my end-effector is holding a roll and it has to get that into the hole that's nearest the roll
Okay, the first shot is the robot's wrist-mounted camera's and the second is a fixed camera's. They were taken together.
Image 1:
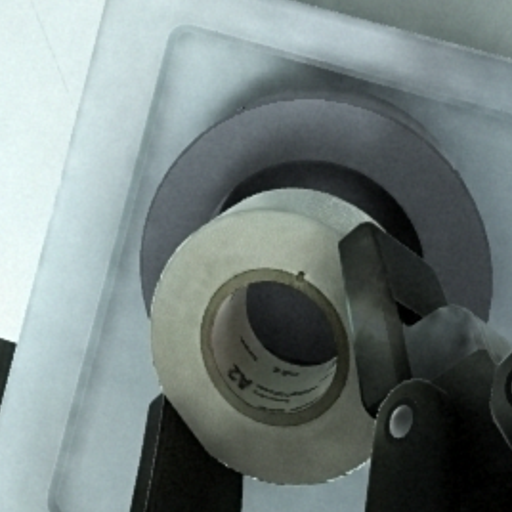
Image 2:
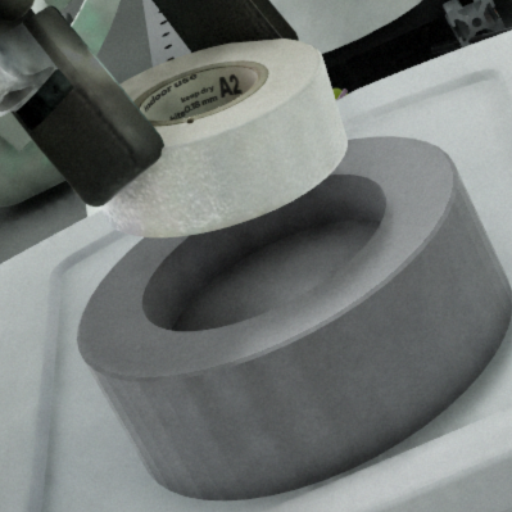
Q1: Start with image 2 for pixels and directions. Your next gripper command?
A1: Swing the roll's back end 8° left, pivoting on its leading end. Then slide it straight in.
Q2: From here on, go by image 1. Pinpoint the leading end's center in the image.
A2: x=299, y=308
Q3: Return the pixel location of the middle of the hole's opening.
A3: x=310, y=273
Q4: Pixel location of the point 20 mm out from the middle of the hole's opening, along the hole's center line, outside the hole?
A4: x=300, y=306
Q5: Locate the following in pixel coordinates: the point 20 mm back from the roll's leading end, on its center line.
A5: x=272, y=347
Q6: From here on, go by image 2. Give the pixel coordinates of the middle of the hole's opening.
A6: x=262, y=250
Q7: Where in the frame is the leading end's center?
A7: x=225, y=176
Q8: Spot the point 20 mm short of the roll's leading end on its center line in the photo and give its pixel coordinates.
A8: x=197, y=92
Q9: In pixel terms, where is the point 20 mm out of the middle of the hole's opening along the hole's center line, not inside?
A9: x=223, y=173
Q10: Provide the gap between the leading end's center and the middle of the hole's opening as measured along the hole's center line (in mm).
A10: 18.9 mm
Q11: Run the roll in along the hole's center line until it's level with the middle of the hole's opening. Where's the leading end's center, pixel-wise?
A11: x=262, y=248
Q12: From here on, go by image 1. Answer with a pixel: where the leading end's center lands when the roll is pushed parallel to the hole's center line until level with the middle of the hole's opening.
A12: x=309, y=277
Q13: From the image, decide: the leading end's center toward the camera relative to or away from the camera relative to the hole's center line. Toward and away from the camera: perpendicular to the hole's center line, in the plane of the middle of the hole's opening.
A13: Away
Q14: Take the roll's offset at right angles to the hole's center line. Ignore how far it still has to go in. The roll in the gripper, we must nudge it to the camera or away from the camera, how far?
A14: To the camera, 0.9 mm.
